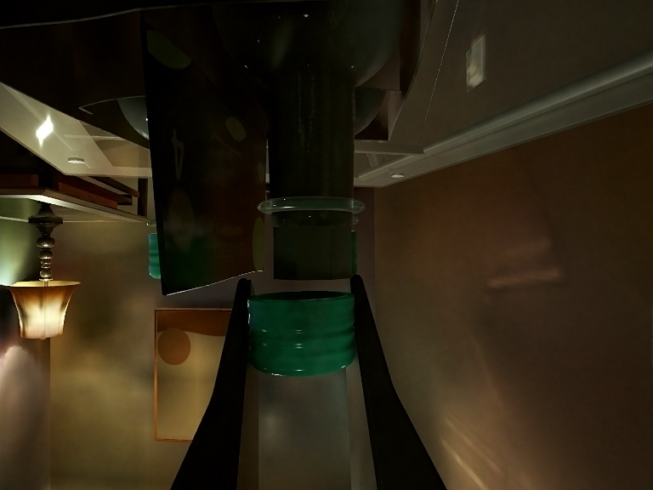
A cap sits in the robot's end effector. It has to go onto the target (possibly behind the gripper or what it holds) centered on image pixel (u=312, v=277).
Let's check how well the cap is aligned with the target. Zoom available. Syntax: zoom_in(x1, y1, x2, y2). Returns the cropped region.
zoom_in(180, 220, 370, 410)
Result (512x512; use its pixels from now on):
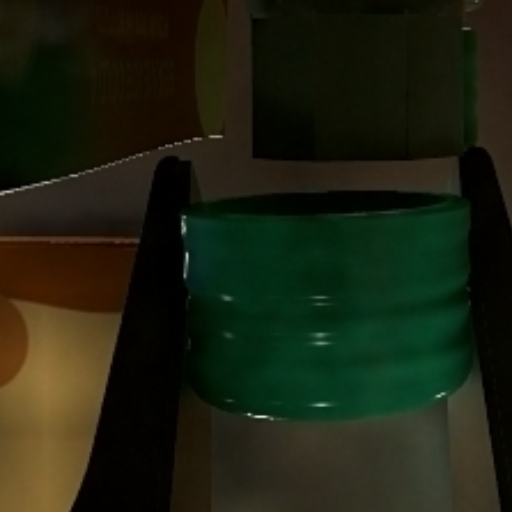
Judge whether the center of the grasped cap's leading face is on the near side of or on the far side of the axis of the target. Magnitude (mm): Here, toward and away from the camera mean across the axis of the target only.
Unclear from this view: probably between 13.0 mm to the near side and 2.0 mm to the far side. A closer look or another angle would help.
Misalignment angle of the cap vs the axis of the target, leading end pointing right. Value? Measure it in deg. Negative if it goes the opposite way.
-1.0
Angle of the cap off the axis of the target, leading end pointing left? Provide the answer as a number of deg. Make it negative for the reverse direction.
1.0
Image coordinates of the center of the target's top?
[356, 154]
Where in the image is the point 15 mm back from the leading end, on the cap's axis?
[330, 371]
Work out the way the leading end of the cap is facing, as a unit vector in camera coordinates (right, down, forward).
[-0.03, -1.00, 0.02]
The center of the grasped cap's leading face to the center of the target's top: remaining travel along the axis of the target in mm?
3.9 mm
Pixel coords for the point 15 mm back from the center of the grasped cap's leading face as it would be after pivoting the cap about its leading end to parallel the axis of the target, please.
[327, 371]
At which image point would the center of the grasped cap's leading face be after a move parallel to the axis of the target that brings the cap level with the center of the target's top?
[325, 157]
